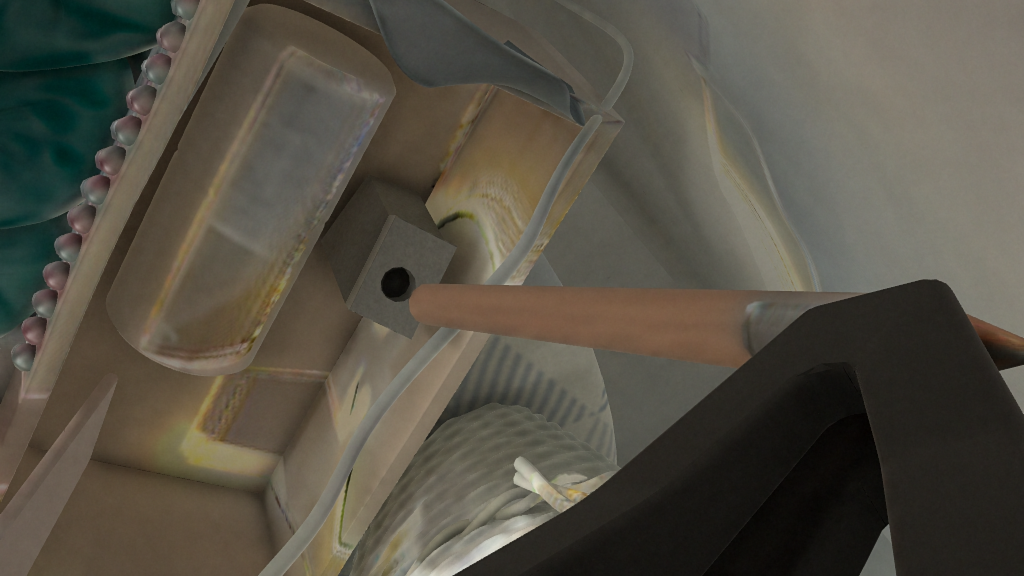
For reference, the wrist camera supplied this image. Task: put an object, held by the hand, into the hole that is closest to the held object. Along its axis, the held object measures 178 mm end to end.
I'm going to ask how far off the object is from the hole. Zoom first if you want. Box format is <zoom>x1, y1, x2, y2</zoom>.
<zoom>360, 240, 490, 370</zoom>
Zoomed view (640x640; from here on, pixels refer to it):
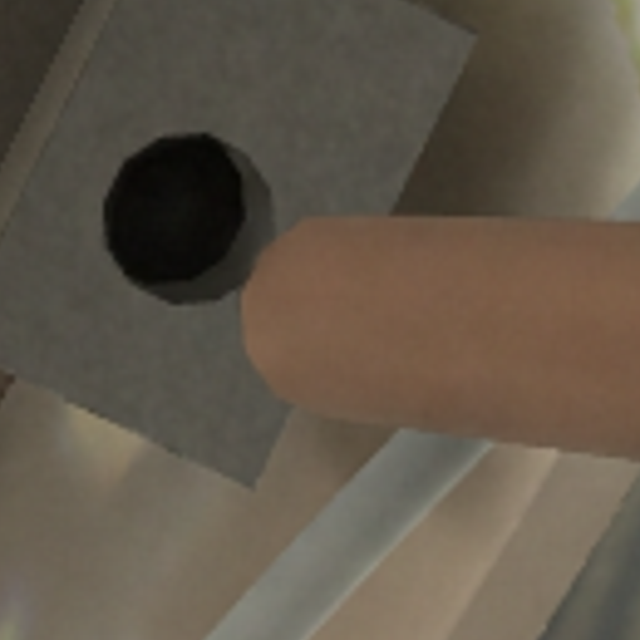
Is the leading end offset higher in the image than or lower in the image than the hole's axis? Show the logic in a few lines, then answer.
Leading end at (338, 315), hole at (189, 219)
Gap along the axis ≈ 86.3 mm
Pushed straight in, it lands at (169, 206)
Its miss has a component of 13.1 px toward the top of the picture
Scale that way ≈ 16.23 px/mm
Offset = 13.1 / 16.23 = 0.8 mm
Answer: higher
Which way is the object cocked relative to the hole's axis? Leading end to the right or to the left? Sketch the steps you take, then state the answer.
Leading end at (338, 315)
30 mm back along its center line: (549, 332)
If it were straight, that would be at (427, 372)
The difference has a component of 124.1 px to the right
At about 24.07 px/mm, that's 124.1 / 24.07 = 5.2 mm
Its tail end leans asin(5.2 / 30) = 10° that way, so its leading end points to the left
Answer: left
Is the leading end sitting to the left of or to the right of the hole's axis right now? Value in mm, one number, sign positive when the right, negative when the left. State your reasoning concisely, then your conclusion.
Leading end at (338, 315), hole at (189, 219)
Gap along the axis ≈ 86.3 mm
Pushed straight in, it lands at (169, 206)
Its miss has a component of 19.9 px to the left
Scale that way ≈ 16.27 px/mm
Offset = 19.9 / 16.27 = 1.2 mm
Answer: -1.2
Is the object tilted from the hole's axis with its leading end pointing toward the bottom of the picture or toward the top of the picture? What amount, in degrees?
down, 3 deg
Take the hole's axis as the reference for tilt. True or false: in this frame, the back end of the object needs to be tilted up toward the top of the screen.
False
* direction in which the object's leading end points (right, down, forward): [-0.36, -0.01, 0.93]
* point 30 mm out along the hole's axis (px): (239, 251)
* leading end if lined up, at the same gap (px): (365, 332)
